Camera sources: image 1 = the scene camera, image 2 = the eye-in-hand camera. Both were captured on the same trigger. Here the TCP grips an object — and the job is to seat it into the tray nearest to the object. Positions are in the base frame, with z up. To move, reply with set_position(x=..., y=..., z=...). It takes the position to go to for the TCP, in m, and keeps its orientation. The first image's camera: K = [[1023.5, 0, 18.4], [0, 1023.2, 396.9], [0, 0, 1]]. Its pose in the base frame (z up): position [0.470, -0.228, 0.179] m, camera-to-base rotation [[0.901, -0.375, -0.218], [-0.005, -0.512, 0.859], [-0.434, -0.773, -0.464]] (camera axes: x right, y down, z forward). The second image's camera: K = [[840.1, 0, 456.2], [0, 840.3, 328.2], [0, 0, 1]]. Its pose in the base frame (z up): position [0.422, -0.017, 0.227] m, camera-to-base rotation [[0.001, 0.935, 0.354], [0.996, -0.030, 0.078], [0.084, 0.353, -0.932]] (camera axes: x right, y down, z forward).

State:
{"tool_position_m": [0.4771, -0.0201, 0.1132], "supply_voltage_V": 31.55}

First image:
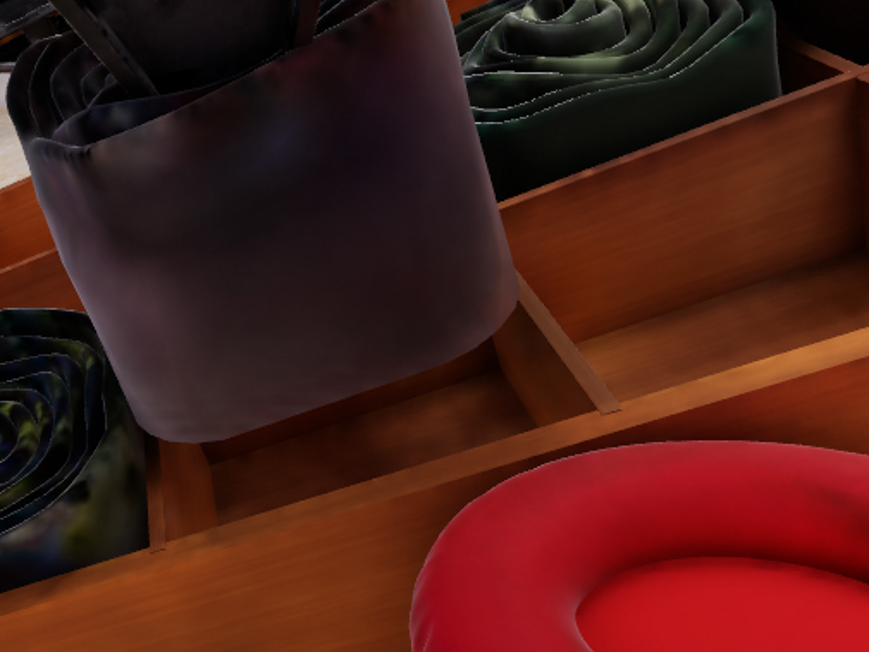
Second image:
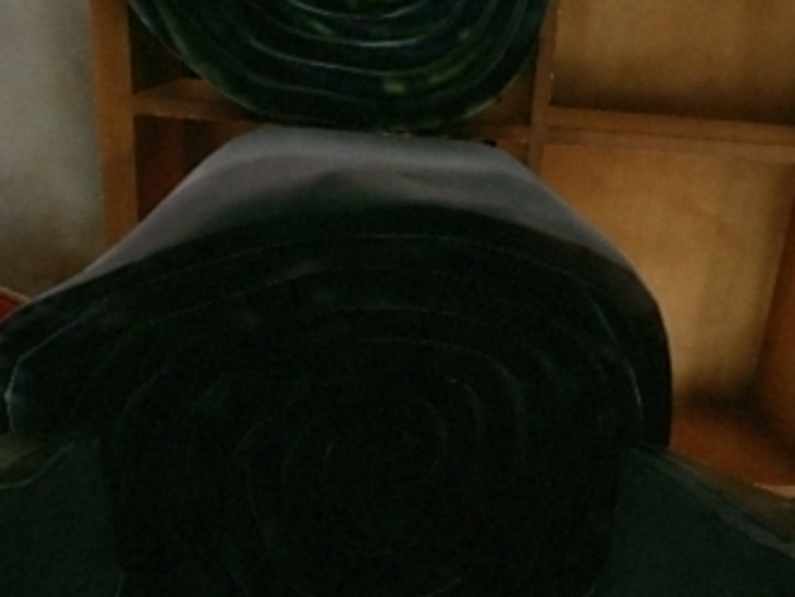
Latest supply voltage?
31.55 V
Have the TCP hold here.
set_position(x=0.4771, y=-0.0201, z=0.1132)
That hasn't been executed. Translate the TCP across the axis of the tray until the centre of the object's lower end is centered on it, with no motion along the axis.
set_position(x=0.4777, y=-0.0282, z=0.1132)
